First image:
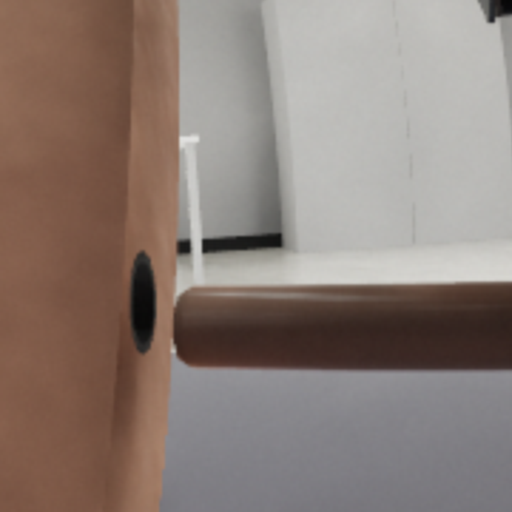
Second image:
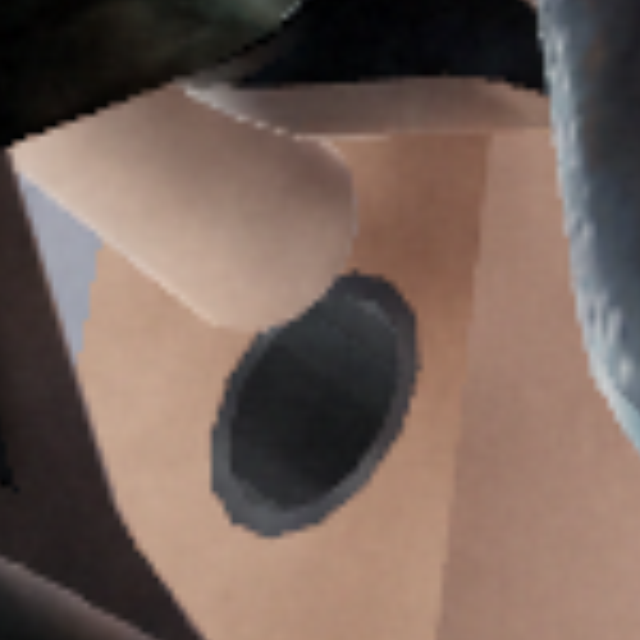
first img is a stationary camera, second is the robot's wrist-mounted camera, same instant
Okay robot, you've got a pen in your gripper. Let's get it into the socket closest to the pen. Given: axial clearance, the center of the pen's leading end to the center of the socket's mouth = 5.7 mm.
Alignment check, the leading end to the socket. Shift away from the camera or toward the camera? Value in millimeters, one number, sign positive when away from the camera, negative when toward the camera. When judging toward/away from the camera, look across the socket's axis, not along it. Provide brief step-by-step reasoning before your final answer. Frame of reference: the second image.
The second image: leading end at (289, 249), socket at (312, 402)
The first image: leading end at (181, 326), socket at (143, 302)
Let g be the gap along the axis, d the offset away from the second image's camera, and s the offset downward in the second image
s ≈ -5.0 mm
In the second image it looks 4.4 mm out along the axis: 0.8 g + 0.6 d + 0.01 s = 4.4
In the first image it looks 2.9 mm across the axis (down is positive): 0.79 d - 0.61 s = 2.9
Solving: g = 5.7 mm, d = -0.2 mm
Final answer: 0.2
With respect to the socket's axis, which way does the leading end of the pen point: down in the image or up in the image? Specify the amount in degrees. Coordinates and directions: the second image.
Down, 3 deg
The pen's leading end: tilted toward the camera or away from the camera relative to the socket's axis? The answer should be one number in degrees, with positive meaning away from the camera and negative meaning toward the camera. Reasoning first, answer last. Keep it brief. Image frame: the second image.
Leading end at (289, 249)
10 mm back along its center line: (143, 130)
If it were straight, that would be at (136, 137)
The difference has a component of 2.1 px toward the camera
At about 12.59 px/mm, that's 2.1 / 12.59 = 0.2 mm
Its tail end leans asin(0.2 / 10) = 1° that way, so its leading end points away from the camera
Final answer: 1
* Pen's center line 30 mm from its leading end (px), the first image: (441, 327)
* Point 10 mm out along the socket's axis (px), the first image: (222, 301)
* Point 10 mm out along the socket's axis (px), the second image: (160, 295)
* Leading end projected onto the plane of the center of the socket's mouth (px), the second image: (375, 310)
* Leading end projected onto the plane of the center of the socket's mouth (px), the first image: (135, 326)
